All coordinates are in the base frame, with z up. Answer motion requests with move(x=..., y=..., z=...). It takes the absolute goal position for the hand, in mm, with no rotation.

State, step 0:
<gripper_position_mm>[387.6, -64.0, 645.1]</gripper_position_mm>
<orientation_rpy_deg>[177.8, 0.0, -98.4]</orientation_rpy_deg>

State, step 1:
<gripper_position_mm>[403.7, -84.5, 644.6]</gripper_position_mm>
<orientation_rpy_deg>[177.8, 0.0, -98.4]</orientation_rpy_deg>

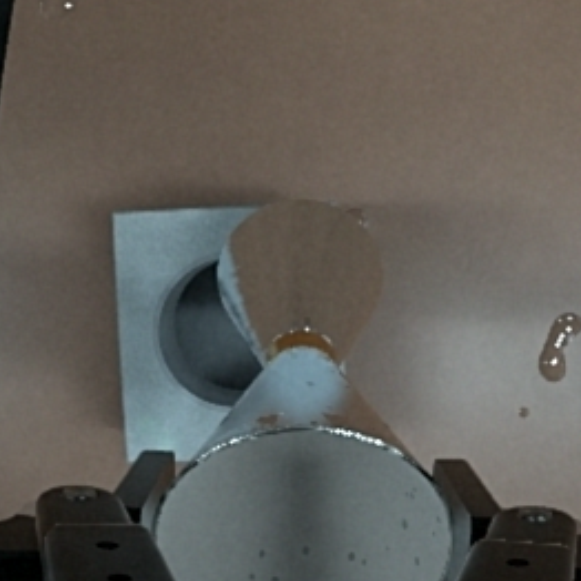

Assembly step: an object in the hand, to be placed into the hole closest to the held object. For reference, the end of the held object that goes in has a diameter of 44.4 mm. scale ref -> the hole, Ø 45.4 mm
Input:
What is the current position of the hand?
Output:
[403.7, -84.5, 644.6]
